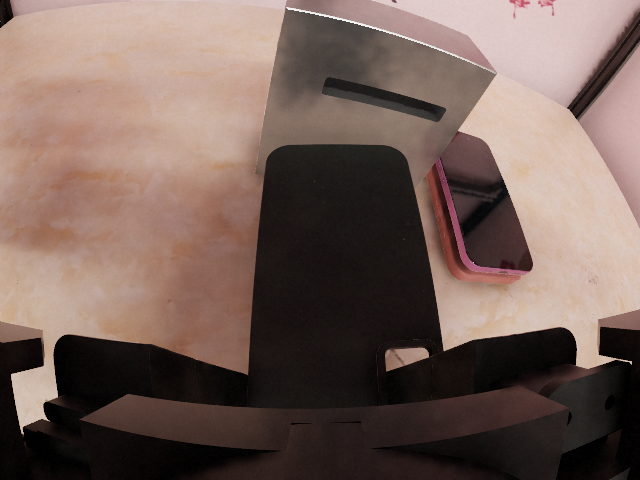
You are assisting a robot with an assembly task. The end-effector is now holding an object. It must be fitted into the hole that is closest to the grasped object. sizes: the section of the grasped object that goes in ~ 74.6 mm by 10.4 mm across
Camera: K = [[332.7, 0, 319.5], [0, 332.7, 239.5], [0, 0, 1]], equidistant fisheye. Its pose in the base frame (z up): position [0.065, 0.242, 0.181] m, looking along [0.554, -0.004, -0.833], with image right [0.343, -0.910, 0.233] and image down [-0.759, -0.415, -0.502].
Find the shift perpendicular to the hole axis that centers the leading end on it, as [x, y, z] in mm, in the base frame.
[9.8, -24.3, 22.3]
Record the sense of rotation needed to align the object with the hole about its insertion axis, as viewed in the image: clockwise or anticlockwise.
clockwise
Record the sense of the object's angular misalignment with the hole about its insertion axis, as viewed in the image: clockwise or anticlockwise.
anticlockwise
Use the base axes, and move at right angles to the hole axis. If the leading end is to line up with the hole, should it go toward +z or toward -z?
+z
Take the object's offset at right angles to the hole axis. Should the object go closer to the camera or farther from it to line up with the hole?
Closer
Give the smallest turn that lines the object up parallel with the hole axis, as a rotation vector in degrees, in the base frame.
[0, 0, 1]
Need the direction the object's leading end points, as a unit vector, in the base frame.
[0.93, 0.37, 0.00]
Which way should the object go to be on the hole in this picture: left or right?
right
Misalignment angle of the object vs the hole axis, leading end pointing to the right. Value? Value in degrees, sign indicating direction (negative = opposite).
0
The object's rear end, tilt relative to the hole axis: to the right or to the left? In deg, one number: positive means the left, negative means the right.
0
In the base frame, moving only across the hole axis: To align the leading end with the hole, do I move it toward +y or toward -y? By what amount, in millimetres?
-y, 24.3 mm
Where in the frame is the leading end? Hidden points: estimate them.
[336, 149]
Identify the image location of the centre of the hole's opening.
[387, 100]
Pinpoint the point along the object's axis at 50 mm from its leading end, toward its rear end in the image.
[341, 225]
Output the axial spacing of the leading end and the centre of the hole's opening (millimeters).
26.6 mm
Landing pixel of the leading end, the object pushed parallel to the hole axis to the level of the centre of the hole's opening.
[333, 119]
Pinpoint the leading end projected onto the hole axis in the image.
[395, 129]
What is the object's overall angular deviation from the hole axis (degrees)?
1°
